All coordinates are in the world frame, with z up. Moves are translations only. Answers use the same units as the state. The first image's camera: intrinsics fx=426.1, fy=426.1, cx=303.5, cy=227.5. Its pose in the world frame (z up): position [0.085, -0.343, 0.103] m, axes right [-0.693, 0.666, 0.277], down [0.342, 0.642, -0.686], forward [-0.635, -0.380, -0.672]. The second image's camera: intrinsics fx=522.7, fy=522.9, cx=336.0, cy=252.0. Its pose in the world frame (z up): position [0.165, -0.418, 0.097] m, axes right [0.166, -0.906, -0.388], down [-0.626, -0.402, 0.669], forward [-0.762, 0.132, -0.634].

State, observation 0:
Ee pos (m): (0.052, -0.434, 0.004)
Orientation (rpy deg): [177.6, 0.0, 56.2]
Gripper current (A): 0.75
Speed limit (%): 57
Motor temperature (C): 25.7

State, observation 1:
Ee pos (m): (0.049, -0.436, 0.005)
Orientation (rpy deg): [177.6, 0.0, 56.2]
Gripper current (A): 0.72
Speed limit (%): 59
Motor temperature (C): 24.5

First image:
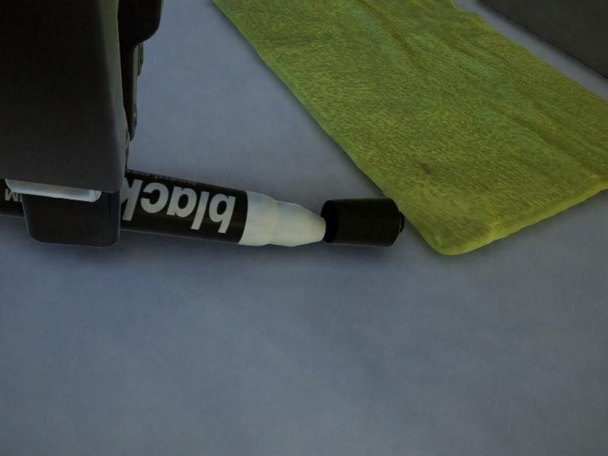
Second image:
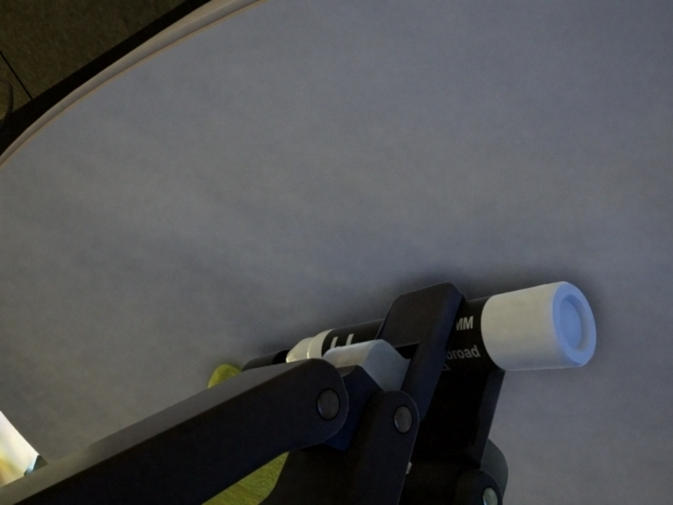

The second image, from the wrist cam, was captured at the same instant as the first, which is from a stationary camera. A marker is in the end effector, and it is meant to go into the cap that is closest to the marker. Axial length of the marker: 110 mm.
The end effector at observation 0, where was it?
(0.052, -0.434, 0.004)

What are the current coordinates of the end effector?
(0.049, -0.436, 0.005)
